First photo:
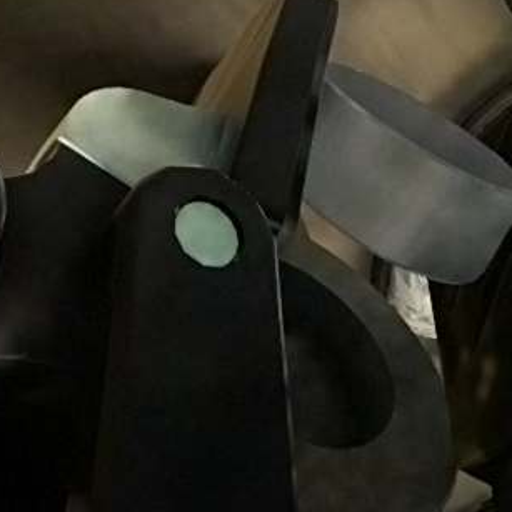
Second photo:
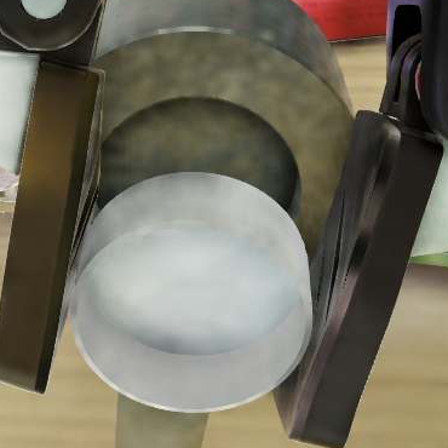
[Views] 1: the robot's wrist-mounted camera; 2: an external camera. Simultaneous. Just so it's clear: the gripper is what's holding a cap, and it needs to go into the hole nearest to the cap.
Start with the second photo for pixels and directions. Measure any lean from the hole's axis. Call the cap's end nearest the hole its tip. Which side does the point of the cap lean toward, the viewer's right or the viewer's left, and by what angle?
The viewer's right, 2°
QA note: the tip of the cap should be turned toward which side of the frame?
Left
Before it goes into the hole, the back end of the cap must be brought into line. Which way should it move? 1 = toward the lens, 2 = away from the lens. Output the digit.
1
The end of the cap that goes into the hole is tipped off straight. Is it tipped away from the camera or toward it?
toward
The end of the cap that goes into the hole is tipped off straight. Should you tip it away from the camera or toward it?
away
